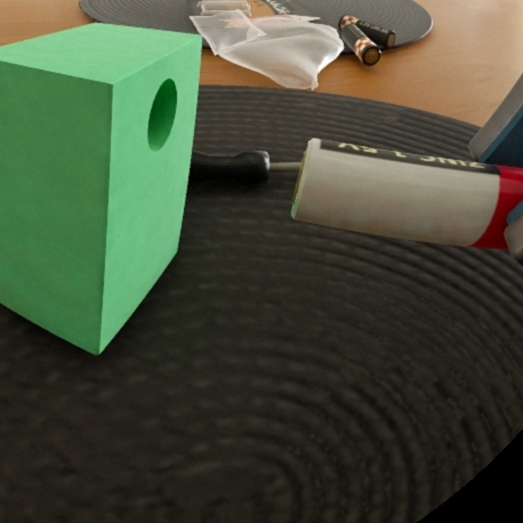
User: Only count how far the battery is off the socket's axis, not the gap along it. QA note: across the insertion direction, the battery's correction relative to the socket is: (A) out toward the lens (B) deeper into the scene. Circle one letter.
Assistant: B

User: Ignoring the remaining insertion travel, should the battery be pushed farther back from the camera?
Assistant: Yes.

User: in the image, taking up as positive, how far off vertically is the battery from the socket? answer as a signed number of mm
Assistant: -6 mm

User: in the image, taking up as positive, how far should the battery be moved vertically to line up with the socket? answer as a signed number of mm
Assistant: +6 mm
